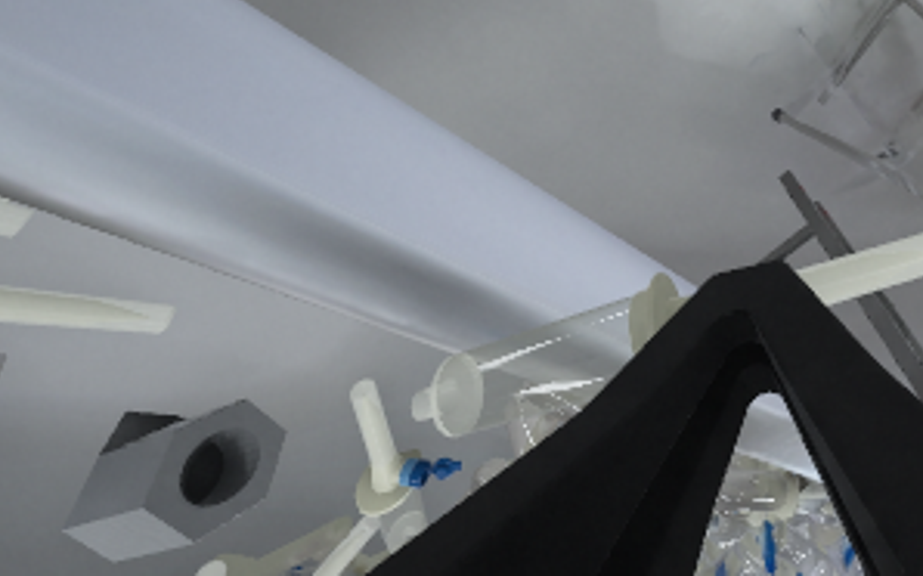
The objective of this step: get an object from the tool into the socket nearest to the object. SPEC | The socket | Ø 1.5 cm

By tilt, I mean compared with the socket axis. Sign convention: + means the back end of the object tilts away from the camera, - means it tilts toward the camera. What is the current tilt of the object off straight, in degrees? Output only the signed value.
+14
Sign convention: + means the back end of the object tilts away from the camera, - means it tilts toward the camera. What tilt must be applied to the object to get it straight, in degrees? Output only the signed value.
-14
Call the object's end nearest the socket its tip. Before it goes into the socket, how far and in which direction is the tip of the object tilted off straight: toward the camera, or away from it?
14° toward the camera
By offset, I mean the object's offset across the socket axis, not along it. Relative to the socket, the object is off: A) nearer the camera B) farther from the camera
A
